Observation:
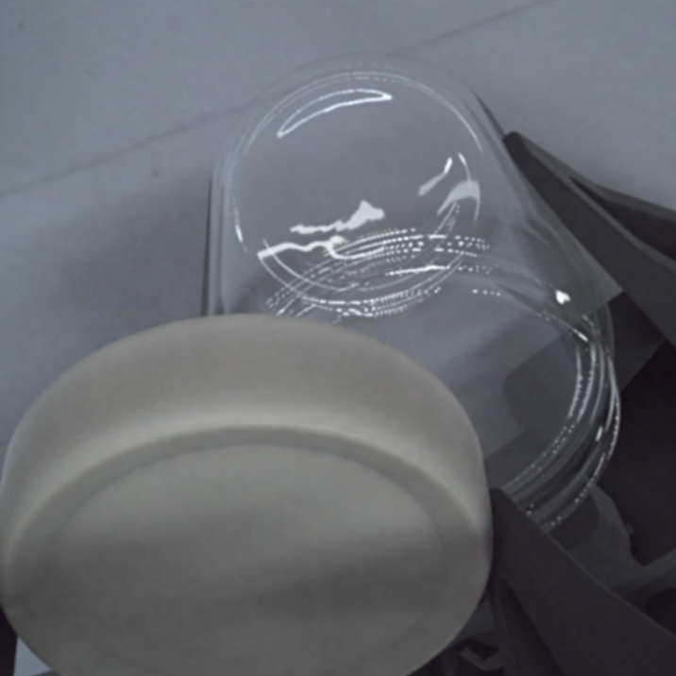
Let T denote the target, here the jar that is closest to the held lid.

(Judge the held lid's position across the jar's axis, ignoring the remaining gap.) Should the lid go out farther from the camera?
No

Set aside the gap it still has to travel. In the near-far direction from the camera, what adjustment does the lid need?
Move it nearer the camera.

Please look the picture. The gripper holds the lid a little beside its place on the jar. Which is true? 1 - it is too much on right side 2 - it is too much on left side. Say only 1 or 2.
2

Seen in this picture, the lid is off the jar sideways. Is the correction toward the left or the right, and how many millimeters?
Toward the right, 32.6 mm
